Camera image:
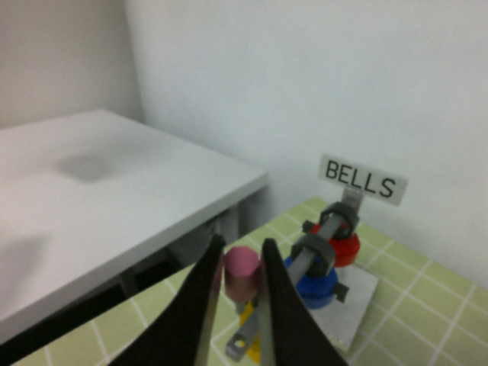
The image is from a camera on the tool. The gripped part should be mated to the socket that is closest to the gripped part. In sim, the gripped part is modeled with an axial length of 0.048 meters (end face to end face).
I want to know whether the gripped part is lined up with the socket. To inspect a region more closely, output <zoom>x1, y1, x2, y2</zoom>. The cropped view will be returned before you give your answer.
<zoom>180, 250, 290, 360</zoom>
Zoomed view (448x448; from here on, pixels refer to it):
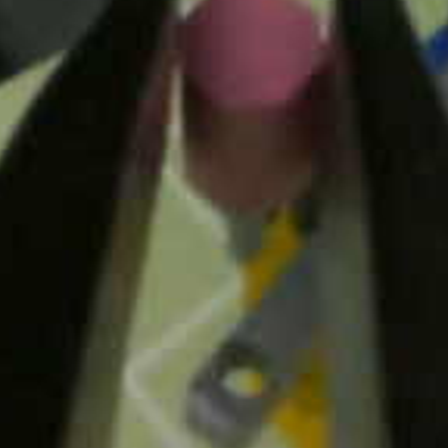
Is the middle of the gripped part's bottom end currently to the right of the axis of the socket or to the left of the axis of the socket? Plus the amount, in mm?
left, 0.3 mm
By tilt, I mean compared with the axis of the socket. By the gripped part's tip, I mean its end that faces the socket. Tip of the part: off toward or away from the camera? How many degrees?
Away, 7°
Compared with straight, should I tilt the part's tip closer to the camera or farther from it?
Closer to the camera.
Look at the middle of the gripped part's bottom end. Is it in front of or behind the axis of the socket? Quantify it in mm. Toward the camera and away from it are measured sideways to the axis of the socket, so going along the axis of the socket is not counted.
behind, 8.9 mm
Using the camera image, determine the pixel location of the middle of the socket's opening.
[245, 367]
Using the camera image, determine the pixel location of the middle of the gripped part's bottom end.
[245, 260]
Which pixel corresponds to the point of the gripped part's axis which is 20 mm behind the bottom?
[246, 180]
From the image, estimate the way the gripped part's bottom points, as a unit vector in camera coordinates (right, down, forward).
[-0.02, 0.77, 0.63]
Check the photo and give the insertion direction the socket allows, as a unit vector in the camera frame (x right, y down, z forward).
[-0.02, 0.85, 0.53]
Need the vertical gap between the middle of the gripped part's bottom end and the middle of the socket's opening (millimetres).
9.1 mm
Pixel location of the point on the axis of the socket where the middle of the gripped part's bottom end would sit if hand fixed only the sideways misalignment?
[246, 327]
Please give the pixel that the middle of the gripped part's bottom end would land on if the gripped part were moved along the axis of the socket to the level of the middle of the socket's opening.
[244, 300]
